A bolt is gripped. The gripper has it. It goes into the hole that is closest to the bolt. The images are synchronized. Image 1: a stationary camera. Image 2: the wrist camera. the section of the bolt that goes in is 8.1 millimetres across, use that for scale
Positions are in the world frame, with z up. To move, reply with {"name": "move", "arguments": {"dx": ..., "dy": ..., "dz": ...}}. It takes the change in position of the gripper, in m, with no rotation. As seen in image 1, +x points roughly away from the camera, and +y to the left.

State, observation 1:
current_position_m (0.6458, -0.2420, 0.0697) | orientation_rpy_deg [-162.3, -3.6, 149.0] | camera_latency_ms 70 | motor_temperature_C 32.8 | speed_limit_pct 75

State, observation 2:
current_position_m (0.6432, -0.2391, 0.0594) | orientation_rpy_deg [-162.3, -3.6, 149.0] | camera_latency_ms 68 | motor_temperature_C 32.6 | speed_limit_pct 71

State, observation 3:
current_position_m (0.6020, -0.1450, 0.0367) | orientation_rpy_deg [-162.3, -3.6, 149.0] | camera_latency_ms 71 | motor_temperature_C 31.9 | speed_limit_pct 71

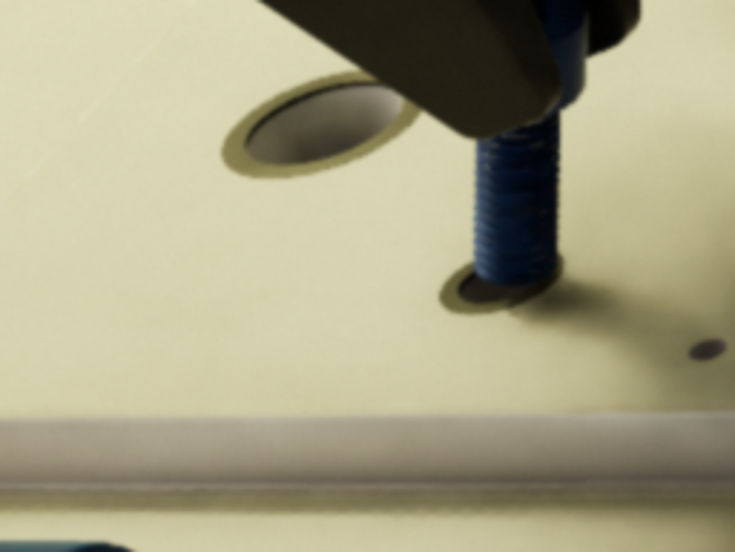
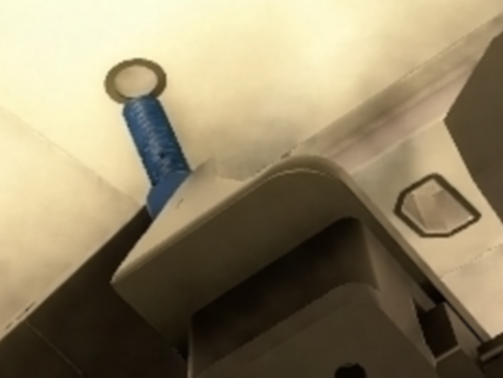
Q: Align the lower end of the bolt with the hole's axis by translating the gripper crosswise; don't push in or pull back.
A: {"name": "move", "arguments": {"dx": 0.0036, "dy": 0.0021, "dz": 0.0000}}
